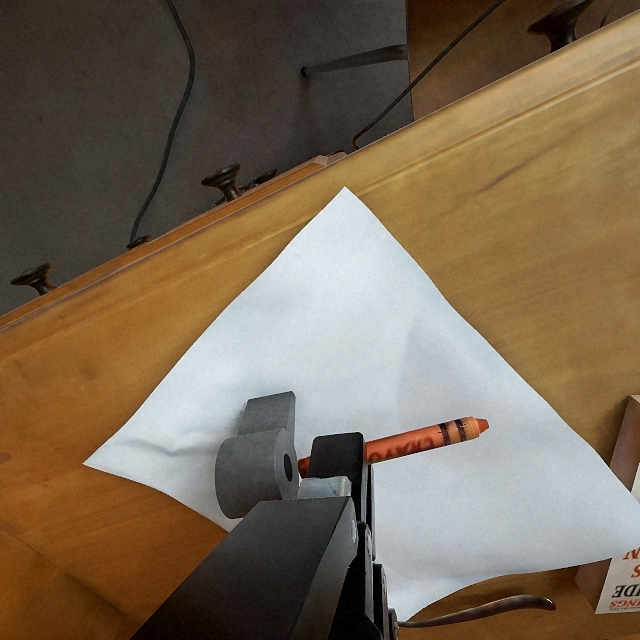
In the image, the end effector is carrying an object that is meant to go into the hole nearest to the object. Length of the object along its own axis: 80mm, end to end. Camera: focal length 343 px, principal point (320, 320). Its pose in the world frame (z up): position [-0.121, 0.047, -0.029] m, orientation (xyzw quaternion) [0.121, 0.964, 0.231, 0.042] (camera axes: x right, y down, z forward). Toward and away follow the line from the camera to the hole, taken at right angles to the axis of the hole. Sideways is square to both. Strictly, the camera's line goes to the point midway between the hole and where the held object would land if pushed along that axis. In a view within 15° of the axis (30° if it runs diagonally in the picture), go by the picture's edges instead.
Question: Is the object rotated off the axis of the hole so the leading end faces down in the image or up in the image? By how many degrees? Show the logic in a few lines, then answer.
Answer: Leading end at (300, 469)
50 mm back along its center line: (414, 441)
If it were straight, that would be at (417, 451)
The difference has a component of 9.7 px up in the image
At about 2.62 px/mm, that's 9.7 / 2.62 = 3.7 mm
Its tail end leans asin(3.7 / 50) = 4° that way, so its leading end points down in the image
Final answer: Down, 4°
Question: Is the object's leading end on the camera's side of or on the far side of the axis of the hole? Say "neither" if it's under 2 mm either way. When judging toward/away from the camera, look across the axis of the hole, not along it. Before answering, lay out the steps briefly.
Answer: Leading end at (300, 469), hole at (288, 467)
Gap along the axis ≈ 6.4 mm
Pushed straight in, it lands at (286, 472)
Its miss has a component of 2.5 px towards the camera
Scale that way ≈ 0.68 px/mm
Offset = 2.5 / 0.68 = 3.7 mm
Final answer: Camera's side
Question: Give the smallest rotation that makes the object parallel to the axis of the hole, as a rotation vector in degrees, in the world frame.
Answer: [0, 4, -2]
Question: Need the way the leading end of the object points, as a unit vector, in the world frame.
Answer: [1.00, 0.03, 0.07]
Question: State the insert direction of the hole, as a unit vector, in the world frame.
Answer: [1.00, 0.00, 0.00]
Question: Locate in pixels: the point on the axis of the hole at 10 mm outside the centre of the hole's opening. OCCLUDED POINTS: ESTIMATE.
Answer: (309, 463)
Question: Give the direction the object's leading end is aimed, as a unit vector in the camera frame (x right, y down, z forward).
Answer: [-0.96, 0.27, 0.09]
